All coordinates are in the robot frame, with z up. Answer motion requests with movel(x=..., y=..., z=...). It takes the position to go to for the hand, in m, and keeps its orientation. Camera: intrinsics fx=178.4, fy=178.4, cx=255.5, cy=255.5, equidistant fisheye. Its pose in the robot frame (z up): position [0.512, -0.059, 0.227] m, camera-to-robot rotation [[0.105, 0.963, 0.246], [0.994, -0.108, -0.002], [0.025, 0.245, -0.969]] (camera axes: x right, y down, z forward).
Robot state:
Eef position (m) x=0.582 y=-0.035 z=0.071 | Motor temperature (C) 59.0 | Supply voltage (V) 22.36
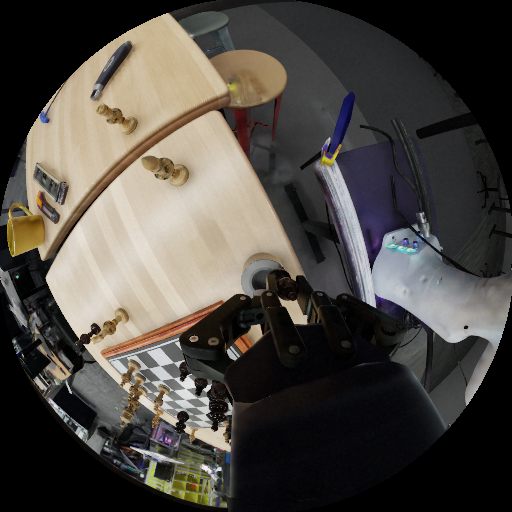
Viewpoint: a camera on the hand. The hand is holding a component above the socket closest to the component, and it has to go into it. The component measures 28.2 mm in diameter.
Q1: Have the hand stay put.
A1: movel(x=0.582, y=-0.035, z=0.071)
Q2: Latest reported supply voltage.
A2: 22.36 V
